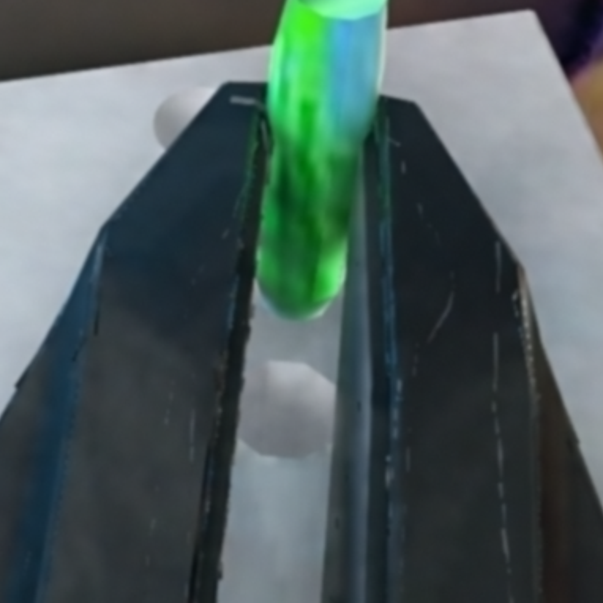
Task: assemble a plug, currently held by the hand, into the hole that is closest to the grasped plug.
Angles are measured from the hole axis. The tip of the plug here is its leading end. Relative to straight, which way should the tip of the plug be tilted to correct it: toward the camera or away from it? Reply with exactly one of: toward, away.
away
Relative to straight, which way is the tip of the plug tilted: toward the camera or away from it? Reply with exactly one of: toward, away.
toward
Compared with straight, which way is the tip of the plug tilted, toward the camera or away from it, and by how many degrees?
Toward the camera, 10°
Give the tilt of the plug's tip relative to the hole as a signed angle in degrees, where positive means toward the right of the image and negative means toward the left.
-2°
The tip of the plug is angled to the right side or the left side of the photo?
It is angled to the left side.
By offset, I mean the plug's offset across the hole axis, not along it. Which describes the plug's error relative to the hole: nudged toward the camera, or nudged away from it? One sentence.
It's nudged toward the camera.
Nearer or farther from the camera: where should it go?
farther
